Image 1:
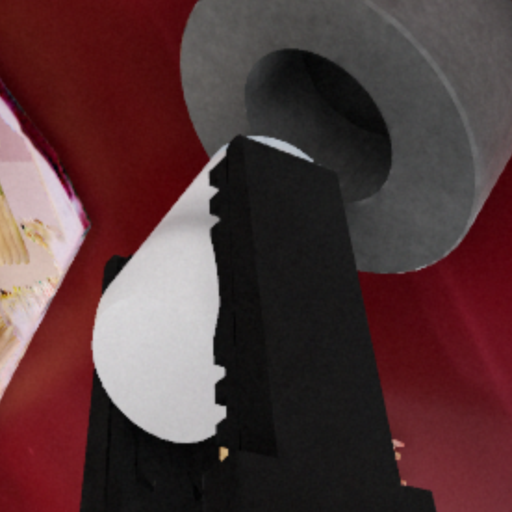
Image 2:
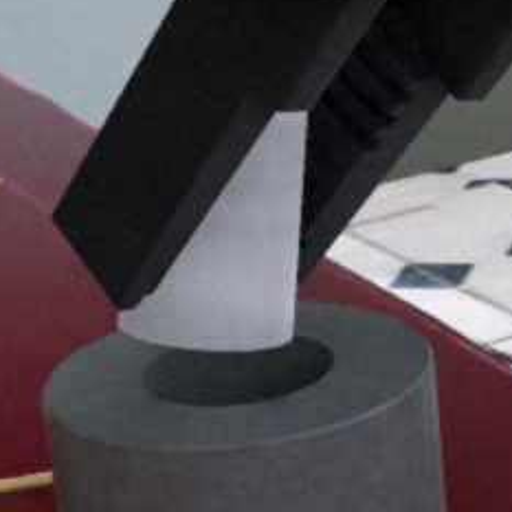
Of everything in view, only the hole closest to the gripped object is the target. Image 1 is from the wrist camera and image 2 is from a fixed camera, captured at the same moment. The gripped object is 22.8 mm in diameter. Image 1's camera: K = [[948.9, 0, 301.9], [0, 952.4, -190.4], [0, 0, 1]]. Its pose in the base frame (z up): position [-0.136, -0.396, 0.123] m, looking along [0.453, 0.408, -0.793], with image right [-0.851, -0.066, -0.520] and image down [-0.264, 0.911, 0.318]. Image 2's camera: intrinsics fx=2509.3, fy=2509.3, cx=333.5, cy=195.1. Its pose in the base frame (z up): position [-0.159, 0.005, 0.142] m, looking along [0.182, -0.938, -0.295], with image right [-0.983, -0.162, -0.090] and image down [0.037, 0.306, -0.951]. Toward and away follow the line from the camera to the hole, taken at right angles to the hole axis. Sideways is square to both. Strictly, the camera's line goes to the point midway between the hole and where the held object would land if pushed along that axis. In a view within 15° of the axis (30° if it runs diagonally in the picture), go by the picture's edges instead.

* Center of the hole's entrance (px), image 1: (314, 126)
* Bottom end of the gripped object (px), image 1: (271, 207)
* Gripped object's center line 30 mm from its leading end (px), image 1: (169, 357)
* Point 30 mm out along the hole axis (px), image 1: (191, 267)
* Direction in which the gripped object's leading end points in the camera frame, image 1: [0.37, -0.21, 0.91]
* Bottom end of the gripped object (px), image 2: (205, 329)
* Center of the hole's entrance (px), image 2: (237, 368)
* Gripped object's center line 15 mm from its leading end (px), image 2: (214, 213)
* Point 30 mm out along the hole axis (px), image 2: (213, 150)
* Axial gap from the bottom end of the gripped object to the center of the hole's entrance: 9.0 mm
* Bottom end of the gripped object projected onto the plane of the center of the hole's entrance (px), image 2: (212, 395)
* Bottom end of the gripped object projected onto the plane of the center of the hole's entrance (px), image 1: (303, 169)
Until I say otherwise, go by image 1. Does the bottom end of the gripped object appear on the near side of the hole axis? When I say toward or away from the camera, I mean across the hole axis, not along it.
No
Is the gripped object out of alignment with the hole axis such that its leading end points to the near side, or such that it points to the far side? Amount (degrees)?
Far side, 12°
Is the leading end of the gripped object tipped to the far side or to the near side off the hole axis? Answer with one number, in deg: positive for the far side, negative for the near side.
12
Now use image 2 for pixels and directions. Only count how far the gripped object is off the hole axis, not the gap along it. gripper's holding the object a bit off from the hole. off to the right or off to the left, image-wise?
to the left
